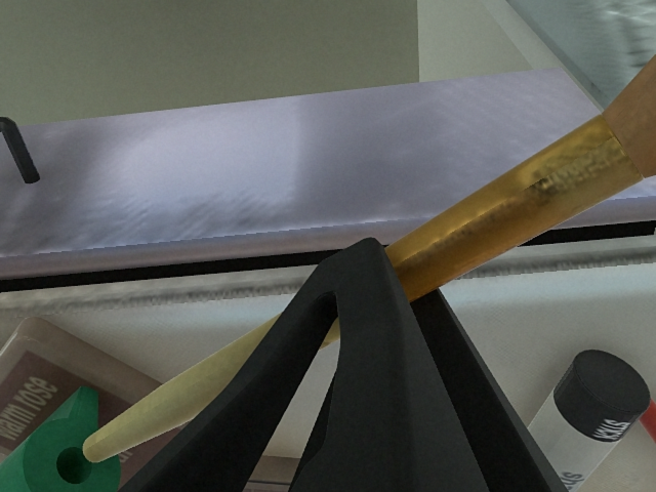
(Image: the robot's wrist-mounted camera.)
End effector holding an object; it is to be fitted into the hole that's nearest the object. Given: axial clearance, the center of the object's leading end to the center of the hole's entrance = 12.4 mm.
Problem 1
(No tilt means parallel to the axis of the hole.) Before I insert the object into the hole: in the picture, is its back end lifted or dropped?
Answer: Dropped

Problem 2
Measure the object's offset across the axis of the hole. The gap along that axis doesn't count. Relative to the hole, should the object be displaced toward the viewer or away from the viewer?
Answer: Away from the viewer

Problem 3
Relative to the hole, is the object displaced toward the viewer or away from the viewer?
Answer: Toward the viewer

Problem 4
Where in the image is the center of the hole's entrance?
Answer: (74, 465)

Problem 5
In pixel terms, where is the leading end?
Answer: (92, 450)

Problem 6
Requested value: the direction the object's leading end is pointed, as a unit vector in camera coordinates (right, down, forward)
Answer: [-0.75, 0.50, 0.44]

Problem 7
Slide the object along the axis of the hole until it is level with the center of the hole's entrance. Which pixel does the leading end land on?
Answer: (68, 470)

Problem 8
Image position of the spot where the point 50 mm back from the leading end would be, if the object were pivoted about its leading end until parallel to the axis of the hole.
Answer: (206, 353)
